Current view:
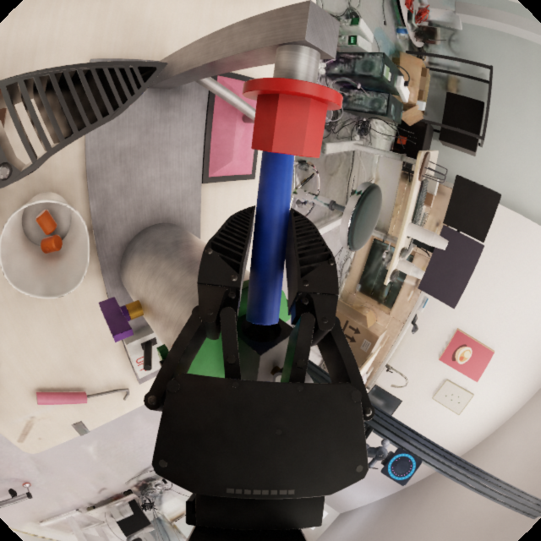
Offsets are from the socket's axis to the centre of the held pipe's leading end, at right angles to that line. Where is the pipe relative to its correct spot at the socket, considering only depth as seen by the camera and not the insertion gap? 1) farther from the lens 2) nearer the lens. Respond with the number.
2
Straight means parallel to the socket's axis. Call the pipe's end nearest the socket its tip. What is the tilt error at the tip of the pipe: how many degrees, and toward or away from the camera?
26° toward the camera
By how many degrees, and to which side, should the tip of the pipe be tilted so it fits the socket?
3° to the left
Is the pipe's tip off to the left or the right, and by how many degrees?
The right, 3°
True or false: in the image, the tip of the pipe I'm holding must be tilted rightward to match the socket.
False
